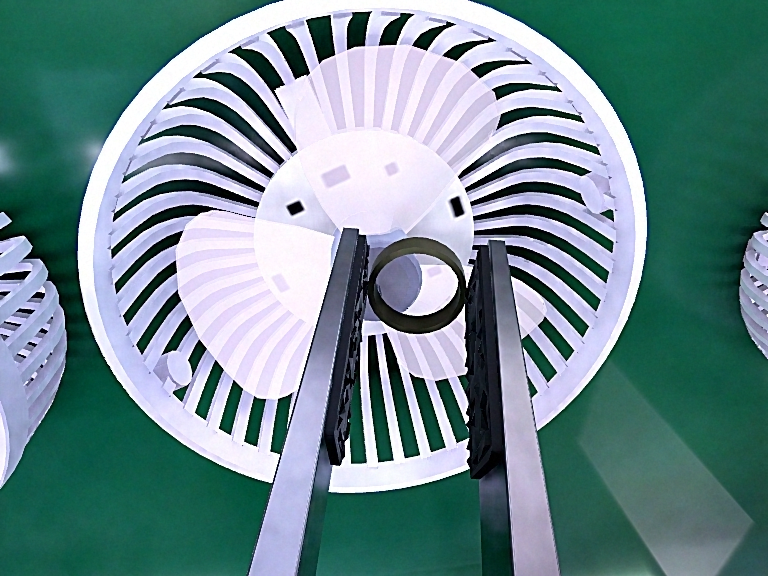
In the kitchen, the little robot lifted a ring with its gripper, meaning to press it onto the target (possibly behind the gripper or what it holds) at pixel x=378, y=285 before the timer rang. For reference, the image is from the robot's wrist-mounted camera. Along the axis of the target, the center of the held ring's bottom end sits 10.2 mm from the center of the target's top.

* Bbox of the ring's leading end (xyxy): [370, 237, 464, 320]
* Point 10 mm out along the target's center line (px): [381, 301]
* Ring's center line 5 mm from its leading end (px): [416, 289]
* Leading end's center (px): [416, 281]
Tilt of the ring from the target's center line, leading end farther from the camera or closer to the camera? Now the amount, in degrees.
4 deg farther
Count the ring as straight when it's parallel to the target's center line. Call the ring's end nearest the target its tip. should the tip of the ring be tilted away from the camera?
no
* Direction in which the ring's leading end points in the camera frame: [0.08, -0.48, 0.87]
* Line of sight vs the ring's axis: 28 deg
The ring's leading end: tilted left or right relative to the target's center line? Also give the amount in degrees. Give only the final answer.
11 deg right
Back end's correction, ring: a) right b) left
a
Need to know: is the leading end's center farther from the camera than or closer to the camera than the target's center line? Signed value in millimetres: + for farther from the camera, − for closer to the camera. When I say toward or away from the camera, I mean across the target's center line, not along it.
-3.3
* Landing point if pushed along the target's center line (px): [410, 266]
